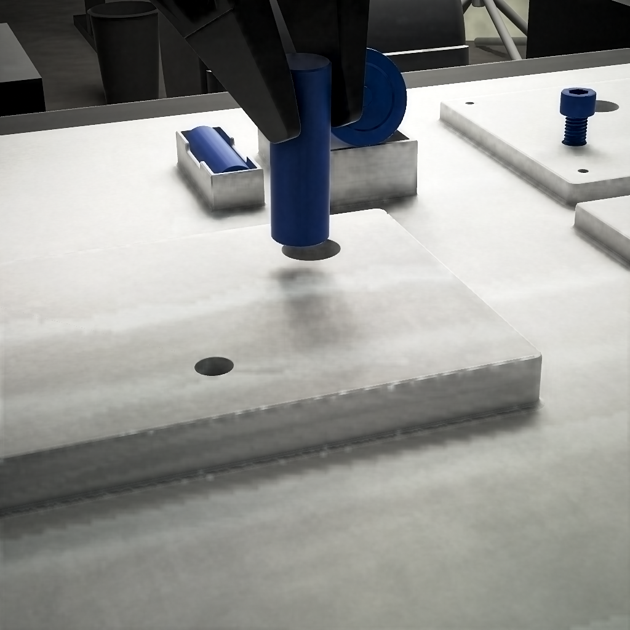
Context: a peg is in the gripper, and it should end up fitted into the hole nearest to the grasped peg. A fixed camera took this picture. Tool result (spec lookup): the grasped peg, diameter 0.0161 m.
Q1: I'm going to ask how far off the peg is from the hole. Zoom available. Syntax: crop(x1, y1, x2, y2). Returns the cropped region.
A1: crop(140, 0, 530, 390)
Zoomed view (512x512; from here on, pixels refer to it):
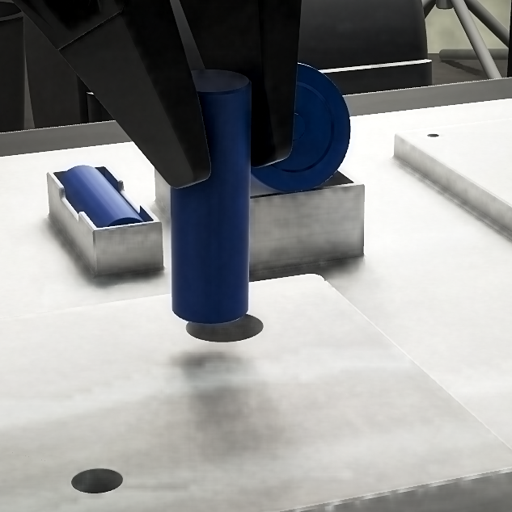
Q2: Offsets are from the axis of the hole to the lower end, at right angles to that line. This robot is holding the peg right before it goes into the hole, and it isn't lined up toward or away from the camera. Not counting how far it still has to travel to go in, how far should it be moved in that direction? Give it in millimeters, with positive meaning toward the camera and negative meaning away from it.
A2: -11 mm
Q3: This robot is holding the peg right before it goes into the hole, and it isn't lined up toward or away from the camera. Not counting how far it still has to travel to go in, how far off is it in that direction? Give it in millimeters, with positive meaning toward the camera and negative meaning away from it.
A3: +11 mm
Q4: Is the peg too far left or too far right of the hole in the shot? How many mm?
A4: Left, 3 mm
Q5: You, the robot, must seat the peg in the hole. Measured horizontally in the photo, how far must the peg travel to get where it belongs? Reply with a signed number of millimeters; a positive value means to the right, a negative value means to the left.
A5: +3 mm
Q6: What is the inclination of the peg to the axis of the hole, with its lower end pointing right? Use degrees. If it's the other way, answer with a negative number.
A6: -1
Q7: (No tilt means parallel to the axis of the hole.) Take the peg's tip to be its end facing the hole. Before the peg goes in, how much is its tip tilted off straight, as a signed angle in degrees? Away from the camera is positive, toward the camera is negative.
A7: +2°
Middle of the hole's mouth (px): [224, 326]
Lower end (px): [210, 309]
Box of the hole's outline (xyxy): [185, 311, 262, 341]
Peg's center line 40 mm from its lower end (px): [210, 125]
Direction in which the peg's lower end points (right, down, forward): [-0.01, 0.88, 0.48]
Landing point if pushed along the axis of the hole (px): [211, 346]
